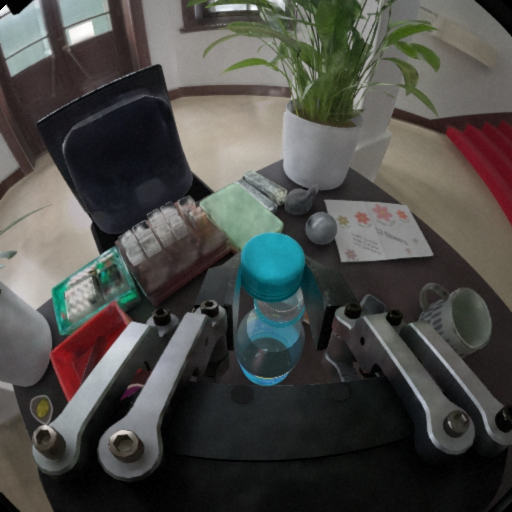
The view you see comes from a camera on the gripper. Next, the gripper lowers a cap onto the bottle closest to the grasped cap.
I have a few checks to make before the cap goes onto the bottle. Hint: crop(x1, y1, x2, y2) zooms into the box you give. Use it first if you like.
crop(220, 220, 340, 340)
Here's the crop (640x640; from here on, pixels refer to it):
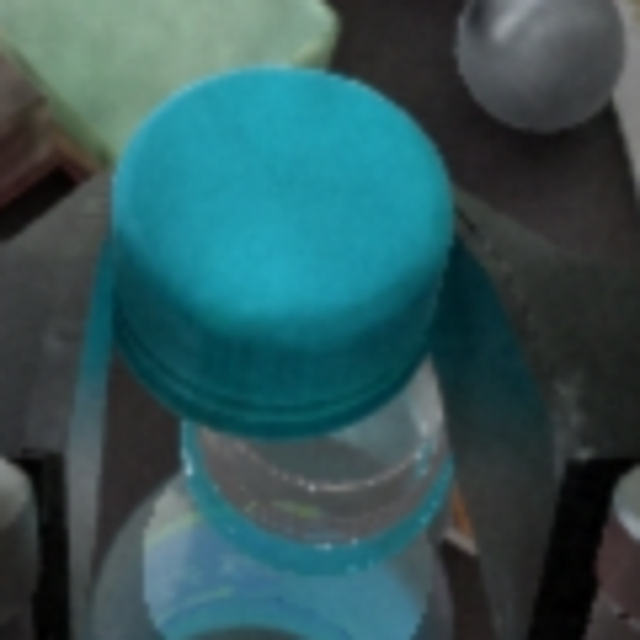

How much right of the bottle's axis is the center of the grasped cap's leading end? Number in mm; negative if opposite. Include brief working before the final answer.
Bottom at (271, 292), bottle at (332, 383)
Gap along the axis ≈ 5.2 mm
Pushed straight on, it lands at (268, 318)
Its miss has a component of 74.6 px left
Scale that way ≈ 10.15 px/mm
Offset = 74.6 / 10.15 = 7.3 mm
Answer: -7.3

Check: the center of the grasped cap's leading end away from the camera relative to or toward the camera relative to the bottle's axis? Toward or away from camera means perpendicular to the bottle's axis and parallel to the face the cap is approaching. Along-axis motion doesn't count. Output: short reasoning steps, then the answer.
Bottom at (271, 292), bottle at (332, 383)
Gap along the axis ≈ 5.2 mm
Pushed straight on, it lands at (268, 318)
Its miss has a component of 52.9 px away from the camera
Scale that way ≈ 9.05 px/mm
Offset = 52.9 / 9.05 = 5.8 mm
Answer: away
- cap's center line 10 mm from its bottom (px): (279, 234)
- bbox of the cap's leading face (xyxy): [104, 159, 436, 444]
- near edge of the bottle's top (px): (312, 498)
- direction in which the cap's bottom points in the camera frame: [-0.02, 0.59, 0.81]
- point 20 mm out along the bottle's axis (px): (357, 282)
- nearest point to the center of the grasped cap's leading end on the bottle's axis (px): (338, 359)
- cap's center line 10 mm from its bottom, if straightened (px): (278, 238)
